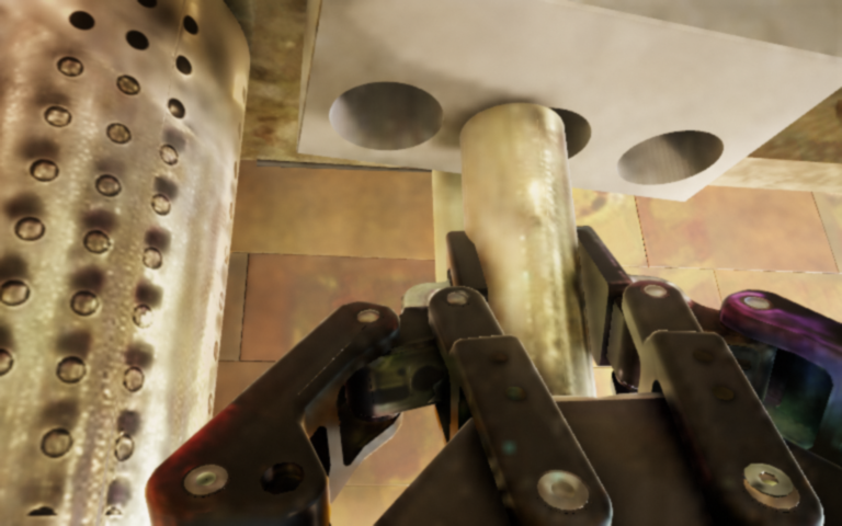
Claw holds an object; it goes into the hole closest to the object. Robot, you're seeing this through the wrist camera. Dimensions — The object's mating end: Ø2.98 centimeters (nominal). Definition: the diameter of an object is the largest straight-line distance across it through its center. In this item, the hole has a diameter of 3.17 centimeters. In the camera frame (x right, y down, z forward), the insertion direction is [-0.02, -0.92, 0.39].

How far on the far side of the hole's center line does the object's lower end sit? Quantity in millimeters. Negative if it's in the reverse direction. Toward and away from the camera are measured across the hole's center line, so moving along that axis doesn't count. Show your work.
Leading end at [511, 132], hole at [536, 140]
Gap along the axis ≈ 0.8 mm
Pushed straight in, it lands at [510, 130]
Its miss has a component of 13.9 px nearer to the camera
Scale that way ≈ 1.92 px/mm
Offset = 13.9 / 1.92 = 7.2 mm
Answer: -7.2
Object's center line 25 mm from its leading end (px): [517, 210]
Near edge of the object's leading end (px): [507, 101]
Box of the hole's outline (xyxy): [483, 107, 591, 168]
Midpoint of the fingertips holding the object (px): [515, 263]
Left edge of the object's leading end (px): [460, 139]
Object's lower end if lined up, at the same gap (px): [536, 142]
